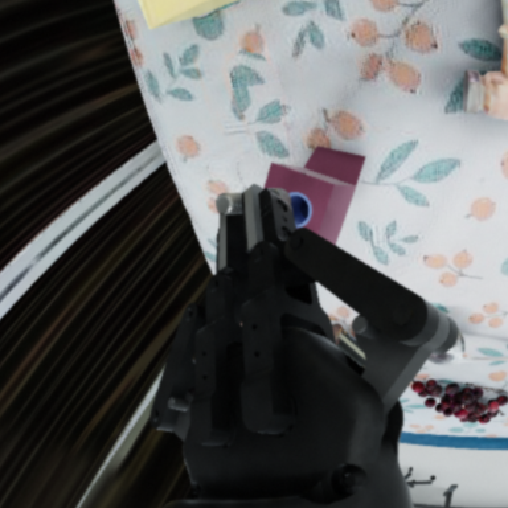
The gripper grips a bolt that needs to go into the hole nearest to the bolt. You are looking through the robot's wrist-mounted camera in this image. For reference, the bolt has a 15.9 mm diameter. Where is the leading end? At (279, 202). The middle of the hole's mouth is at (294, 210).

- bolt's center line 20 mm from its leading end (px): (259, 203)
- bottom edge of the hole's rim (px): (296, 224)
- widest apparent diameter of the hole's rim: 30 px
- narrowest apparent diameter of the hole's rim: 27 px
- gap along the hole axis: 15.2 mm
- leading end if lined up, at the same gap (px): (284, 211)
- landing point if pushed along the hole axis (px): (290, 201)
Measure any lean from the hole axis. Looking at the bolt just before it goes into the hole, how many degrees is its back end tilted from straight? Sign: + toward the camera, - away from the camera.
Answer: -5.0°
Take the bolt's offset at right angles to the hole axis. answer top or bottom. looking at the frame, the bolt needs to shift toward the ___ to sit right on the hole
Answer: bottom
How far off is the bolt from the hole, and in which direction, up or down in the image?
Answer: 5.1 mm up
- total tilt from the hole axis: 5.2 degrees
